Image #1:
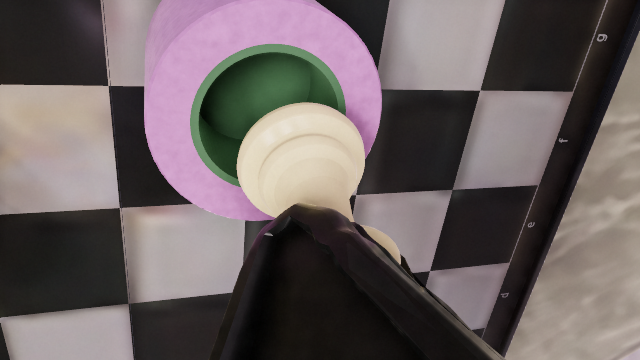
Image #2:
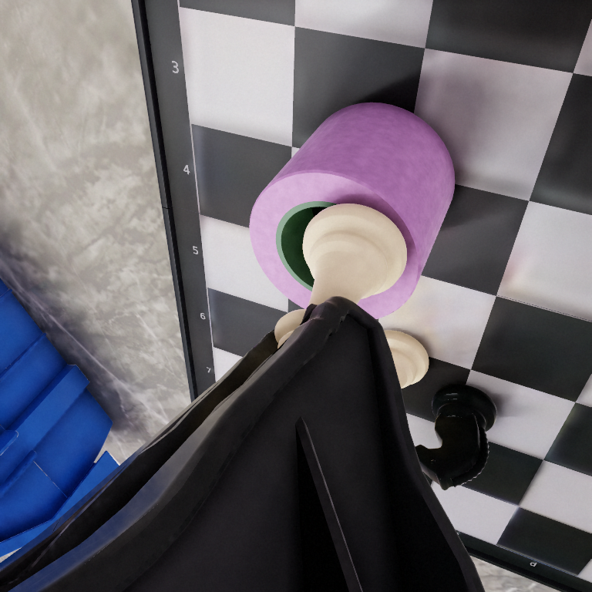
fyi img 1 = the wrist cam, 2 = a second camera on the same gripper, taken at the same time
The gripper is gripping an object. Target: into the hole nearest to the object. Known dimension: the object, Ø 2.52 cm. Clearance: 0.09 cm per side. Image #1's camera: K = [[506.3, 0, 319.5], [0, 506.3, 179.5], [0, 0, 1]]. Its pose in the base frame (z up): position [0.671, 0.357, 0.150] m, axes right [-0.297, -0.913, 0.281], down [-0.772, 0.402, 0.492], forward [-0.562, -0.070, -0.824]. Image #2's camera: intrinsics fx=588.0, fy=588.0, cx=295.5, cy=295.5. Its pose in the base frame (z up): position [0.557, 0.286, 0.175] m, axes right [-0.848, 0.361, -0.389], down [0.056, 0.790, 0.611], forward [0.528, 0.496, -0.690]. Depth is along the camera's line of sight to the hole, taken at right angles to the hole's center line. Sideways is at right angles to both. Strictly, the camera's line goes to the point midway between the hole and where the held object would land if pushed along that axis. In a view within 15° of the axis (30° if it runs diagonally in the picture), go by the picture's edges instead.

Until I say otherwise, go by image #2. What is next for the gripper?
Swing the object's back end 4° left, pivoting on its leading end. Move the object 4.6 mm left and 7.9 mm farther from the camera. Then push it straight in.
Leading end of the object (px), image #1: [299, 158]
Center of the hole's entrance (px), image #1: [271, 122]
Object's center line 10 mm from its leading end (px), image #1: [310, 186]
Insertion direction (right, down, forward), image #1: [-0.28, -0.49, 0.82]
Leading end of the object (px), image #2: [356, 245]
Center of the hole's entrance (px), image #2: [330, 253]
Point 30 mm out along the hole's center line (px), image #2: [281, 331]
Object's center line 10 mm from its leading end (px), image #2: [345, 271]
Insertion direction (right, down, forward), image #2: [0.39, -0.61, 0.69]
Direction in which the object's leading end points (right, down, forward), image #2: [0.33, -0.66, 0.68]
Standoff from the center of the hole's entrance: 1.7 mm
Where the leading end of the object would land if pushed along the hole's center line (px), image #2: [358, 241]
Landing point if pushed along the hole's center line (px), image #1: [297, 154]
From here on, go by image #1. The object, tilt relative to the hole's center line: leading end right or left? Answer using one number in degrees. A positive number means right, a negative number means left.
4
